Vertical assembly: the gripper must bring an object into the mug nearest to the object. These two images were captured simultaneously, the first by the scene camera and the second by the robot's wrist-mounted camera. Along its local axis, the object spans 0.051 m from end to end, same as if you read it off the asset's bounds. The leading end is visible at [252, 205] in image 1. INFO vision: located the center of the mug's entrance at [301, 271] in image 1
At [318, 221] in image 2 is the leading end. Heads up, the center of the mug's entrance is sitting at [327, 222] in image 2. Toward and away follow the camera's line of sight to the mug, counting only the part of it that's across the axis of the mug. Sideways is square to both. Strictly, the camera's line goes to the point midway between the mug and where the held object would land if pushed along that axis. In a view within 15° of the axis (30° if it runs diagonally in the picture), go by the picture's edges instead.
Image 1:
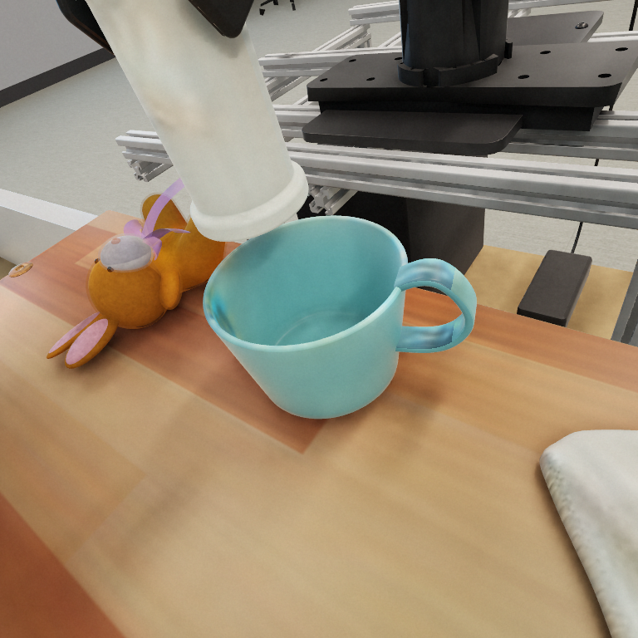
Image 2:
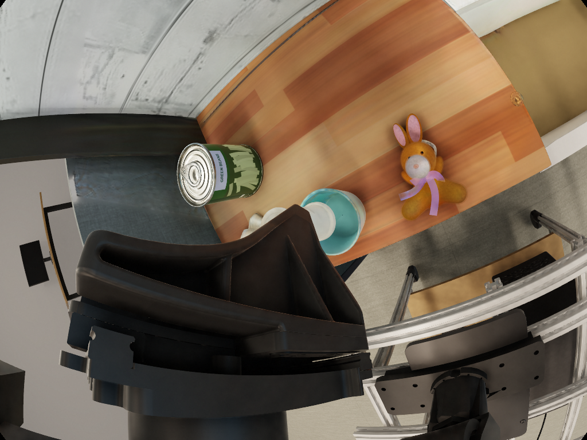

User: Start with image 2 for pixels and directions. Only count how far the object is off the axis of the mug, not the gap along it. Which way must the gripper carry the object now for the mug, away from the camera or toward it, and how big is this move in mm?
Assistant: Away from the camera, 5.6 mm.
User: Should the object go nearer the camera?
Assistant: No
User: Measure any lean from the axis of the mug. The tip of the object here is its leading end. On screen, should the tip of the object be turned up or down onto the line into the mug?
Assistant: up
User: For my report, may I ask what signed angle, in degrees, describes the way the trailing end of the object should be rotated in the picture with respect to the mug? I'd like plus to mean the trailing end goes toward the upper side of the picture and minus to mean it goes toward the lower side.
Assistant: -4°
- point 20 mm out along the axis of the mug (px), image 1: [283, 209]
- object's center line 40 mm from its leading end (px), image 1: [175, 24]
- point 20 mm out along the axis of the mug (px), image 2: [316, 228]
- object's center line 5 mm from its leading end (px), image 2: [315, 222]
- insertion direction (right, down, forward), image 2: [0.52, -0.20, 0.83]
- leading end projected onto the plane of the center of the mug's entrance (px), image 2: [330, 215]
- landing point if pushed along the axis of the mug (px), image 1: [277, 276]
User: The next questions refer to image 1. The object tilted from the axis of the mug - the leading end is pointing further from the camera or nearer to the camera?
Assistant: further
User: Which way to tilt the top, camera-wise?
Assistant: Away from the camera.
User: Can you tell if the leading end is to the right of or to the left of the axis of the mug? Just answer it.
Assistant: left
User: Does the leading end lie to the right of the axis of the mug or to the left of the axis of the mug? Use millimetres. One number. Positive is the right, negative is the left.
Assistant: -7.0
